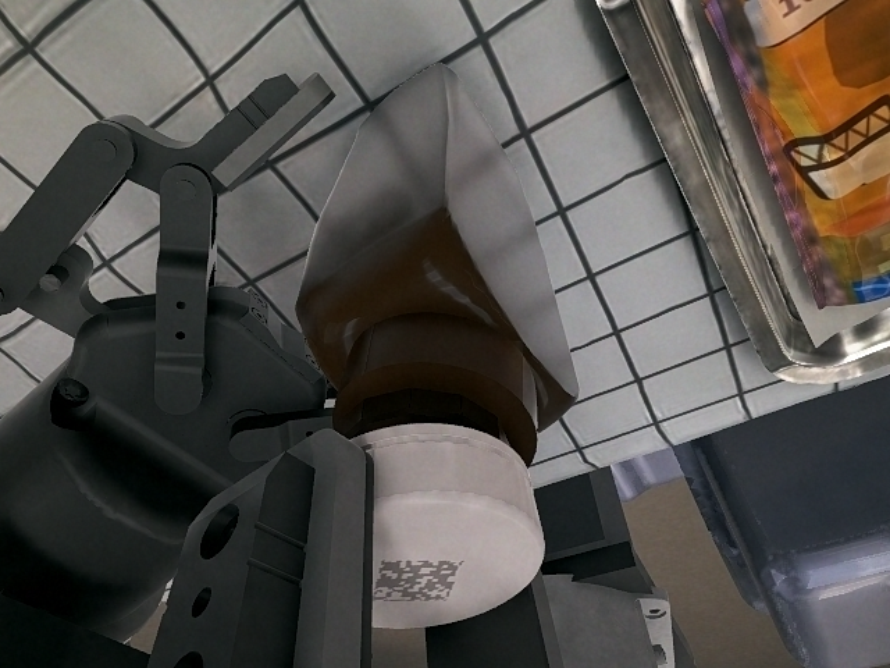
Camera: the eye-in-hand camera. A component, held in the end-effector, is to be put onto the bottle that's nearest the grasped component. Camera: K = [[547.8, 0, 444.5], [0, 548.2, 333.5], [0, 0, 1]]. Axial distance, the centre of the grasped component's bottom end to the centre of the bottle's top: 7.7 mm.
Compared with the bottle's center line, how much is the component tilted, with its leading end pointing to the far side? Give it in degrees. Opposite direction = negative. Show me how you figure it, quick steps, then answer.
If it were straight, the component would be seen about 56° from end-on
It's seen about 56° from end-on
Its rear end leans 56 - 56 = 0°
So: 0
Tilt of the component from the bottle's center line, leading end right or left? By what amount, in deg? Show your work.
Leading end at (416,500)
10 mm back along its center line: (420,556)
If it were straight, that would be at (413,556)
The difference has a component of 6.9 px right
At about 6.51 px/mm, that's 6.9 / 6.51 = 1.1 mm
Its rear end leans asin(1.1 / 10) = 6° that way, so its leading end points left
So: Left, 6°
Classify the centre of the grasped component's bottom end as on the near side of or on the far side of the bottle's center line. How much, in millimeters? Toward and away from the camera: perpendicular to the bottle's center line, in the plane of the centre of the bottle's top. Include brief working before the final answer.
Leading end at (416,500), bottle at (419,471)
Gap along the axis ≈ 7.7 mm
Pushed straight on, it lands at (418,463)
Its miss has a component of 8.1 px to the near side
Scale that way ≈ 3.5 px/mm
Offset = 8.1 / 3.5 = 2.3 mm
So: Near side, 2.3 mm
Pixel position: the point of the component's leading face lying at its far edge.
(413,560)
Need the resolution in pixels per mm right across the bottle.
5.5
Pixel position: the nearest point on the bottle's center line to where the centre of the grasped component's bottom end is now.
(417,508)
